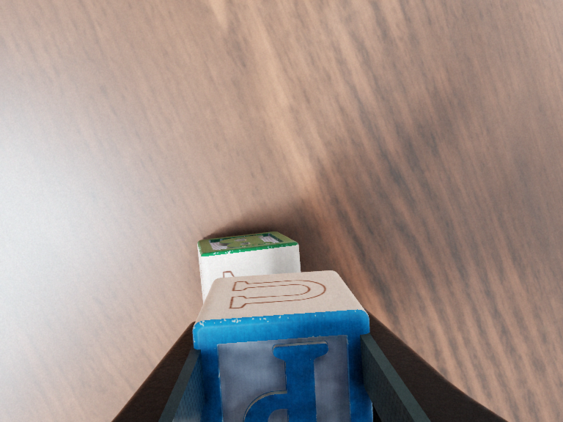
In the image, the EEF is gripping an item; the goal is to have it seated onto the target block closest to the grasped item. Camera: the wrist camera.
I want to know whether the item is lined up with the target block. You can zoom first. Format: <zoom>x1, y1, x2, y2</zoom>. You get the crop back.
<zoom>150, 172, 400, 422</zoom>
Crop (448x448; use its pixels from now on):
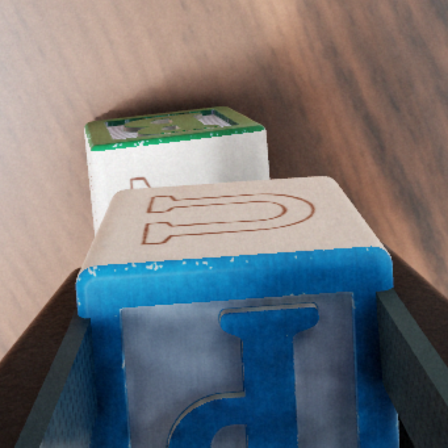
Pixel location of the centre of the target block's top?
(189, 223)
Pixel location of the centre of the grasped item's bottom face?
(230, 290)
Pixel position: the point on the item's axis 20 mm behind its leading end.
(238, 360)
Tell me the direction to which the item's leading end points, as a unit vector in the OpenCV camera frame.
[-0.05, -0.10, 0.99]
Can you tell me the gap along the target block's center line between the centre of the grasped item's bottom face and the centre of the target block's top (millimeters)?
27.6
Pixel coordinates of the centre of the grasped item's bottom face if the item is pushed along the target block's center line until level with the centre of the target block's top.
(194, 233)
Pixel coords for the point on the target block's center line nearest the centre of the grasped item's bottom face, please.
(225, 278)
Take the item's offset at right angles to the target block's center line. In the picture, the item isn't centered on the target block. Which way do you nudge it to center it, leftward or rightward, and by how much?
Leftward, 0.8 mm
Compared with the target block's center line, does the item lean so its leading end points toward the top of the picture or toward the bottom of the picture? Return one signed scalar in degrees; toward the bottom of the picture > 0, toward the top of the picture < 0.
-1
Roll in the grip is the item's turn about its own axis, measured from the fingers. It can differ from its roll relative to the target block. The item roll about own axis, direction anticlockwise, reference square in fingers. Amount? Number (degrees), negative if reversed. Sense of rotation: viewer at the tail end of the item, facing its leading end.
-1
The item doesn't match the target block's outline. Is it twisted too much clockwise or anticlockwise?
clockwise
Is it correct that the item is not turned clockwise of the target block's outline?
No
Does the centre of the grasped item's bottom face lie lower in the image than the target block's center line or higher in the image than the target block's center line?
lower
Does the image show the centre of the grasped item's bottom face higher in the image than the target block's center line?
no
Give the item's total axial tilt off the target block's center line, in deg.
11
